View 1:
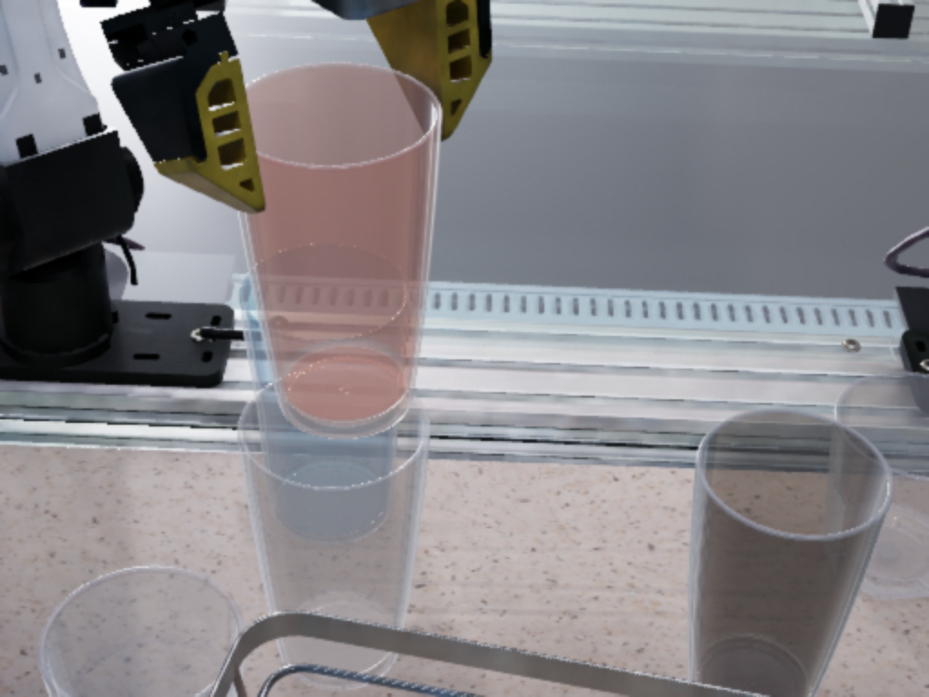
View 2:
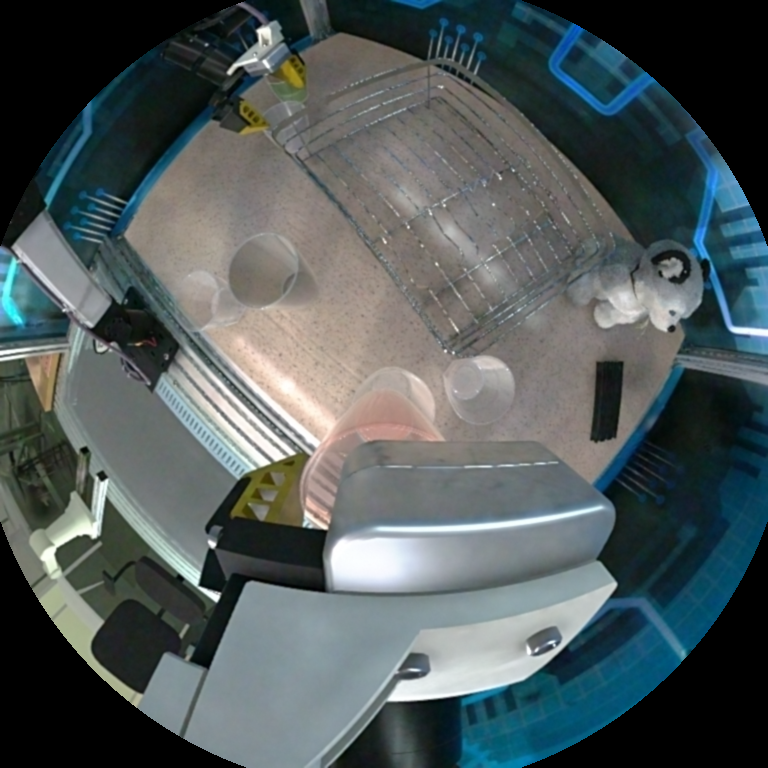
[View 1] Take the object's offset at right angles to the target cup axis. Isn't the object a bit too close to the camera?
No
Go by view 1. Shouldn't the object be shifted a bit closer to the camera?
Yes
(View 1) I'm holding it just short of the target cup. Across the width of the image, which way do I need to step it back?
To the left.
